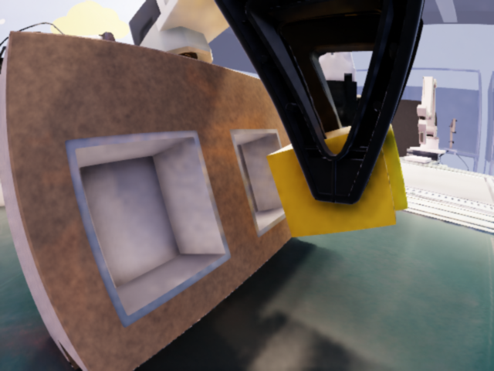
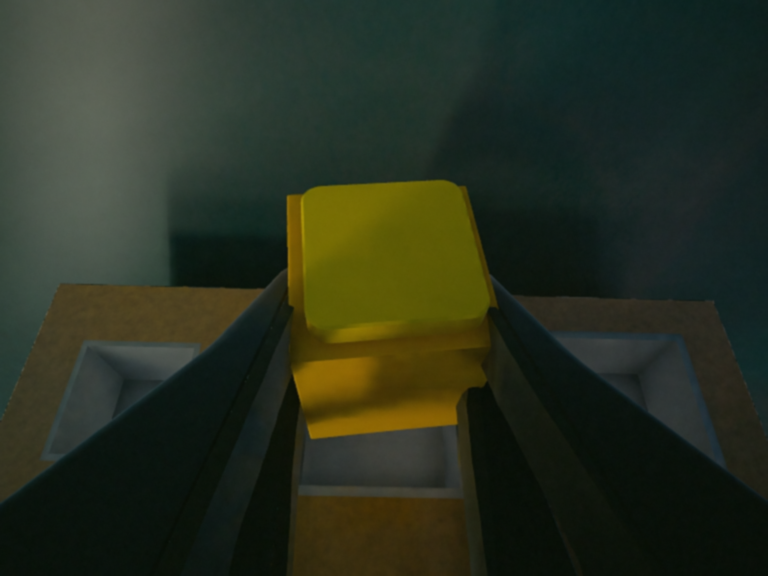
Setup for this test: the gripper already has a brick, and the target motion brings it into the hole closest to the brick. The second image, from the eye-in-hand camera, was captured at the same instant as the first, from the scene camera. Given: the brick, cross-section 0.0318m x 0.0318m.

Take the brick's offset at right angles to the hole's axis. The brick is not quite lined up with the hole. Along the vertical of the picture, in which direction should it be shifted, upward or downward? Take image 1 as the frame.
Upward

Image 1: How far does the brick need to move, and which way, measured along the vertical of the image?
6.1 mm toward the top

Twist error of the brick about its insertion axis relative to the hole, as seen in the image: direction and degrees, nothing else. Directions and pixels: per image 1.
counterclockwise 7°

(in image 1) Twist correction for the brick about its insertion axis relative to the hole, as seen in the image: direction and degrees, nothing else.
clockwise 7°

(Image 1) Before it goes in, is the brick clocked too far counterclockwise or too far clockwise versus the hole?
counterclockwise

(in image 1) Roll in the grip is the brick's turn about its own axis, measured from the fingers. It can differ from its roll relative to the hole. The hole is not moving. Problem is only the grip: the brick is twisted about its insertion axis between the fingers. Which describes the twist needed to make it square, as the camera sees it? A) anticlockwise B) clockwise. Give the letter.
B

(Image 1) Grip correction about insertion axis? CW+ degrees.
+7°
